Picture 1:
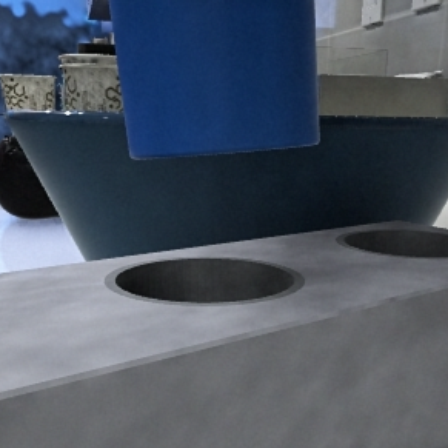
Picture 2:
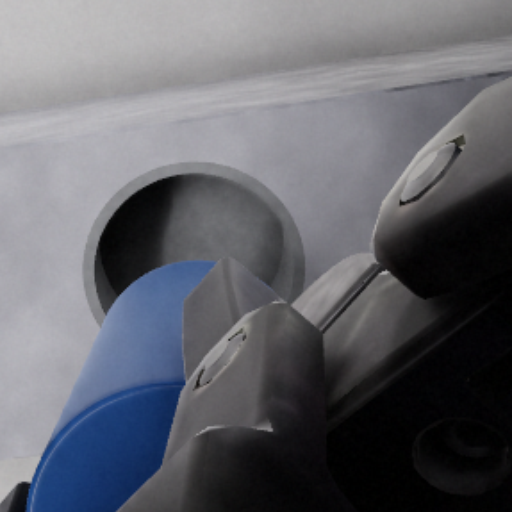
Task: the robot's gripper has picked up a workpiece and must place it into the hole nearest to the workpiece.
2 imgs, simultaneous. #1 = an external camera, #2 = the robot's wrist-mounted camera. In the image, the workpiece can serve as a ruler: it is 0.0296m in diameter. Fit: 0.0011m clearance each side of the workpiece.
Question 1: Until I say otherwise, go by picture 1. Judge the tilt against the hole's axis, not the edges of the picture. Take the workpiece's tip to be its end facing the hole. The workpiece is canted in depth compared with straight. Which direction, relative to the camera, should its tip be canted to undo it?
Away from the camera
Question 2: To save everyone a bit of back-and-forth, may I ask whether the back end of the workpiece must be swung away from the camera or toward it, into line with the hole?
Toward
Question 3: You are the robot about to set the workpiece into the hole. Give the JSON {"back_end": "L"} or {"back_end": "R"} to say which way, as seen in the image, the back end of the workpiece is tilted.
{"back_end": "L"}
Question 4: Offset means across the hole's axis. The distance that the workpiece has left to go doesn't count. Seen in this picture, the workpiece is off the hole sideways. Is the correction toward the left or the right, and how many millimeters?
Toward the left, 3.4 mm
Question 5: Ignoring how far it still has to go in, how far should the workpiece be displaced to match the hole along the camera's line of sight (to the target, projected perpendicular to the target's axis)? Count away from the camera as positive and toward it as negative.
+6.0 mm
